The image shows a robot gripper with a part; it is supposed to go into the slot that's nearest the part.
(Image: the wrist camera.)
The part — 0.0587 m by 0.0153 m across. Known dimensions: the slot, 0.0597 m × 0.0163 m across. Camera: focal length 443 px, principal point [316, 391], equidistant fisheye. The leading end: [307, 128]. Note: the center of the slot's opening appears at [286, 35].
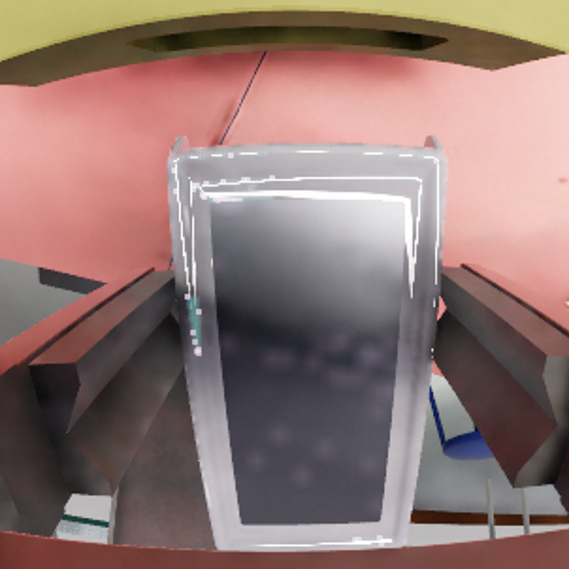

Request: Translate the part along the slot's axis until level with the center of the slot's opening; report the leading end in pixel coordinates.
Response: [309, 43]
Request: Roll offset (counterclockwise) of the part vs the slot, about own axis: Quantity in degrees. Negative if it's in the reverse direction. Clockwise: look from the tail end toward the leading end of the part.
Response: -1
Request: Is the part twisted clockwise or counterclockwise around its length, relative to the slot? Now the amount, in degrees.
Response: clockwise, 1°
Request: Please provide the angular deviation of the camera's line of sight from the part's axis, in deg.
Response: 83°
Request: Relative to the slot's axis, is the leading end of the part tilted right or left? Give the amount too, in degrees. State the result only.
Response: left, 1°
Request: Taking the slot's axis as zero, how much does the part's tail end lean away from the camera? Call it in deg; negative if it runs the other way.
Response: -6
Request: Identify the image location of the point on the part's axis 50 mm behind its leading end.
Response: [308, 344]
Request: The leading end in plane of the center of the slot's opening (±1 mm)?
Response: no
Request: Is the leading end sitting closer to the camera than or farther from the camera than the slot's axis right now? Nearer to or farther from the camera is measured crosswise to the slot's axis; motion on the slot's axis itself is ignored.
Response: farther
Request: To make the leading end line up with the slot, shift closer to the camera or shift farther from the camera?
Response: closer
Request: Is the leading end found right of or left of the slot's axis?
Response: right
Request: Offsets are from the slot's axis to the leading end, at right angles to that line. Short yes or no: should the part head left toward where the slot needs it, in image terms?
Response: Yes
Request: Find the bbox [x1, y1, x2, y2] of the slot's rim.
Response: [126, 25, 449, 51]
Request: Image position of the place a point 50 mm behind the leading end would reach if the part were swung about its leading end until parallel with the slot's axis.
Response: [304, 336]
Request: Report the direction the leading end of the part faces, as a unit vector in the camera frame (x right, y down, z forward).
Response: [0.00, -0.89, -0.45]
